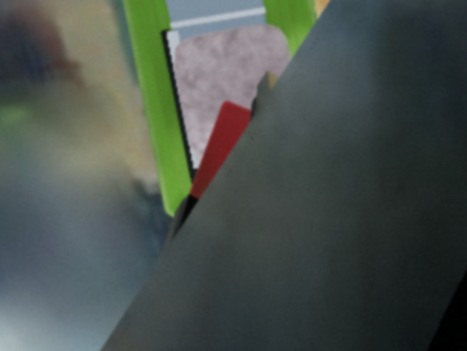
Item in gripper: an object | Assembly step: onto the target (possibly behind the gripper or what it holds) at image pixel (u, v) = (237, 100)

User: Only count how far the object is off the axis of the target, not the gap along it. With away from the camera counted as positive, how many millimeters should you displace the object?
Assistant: -1.9 mm

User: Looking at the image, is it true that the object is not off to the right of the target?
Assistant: No

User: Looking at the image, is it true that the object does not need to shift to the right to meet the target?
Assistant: Yes
